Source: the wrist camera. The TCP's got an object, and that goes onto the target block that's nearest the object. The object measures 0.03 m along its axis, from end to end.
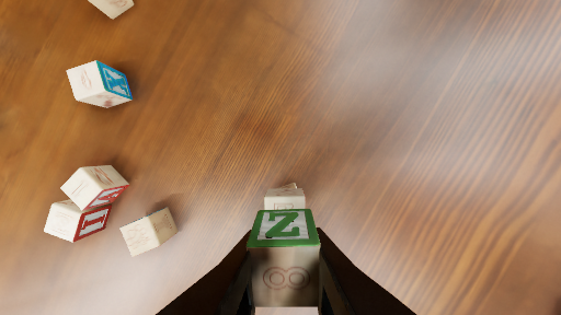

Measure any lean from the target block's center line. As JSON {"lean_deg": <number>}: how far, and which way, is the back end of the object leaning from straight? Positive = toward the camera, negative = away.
{"lean_deg": -10}
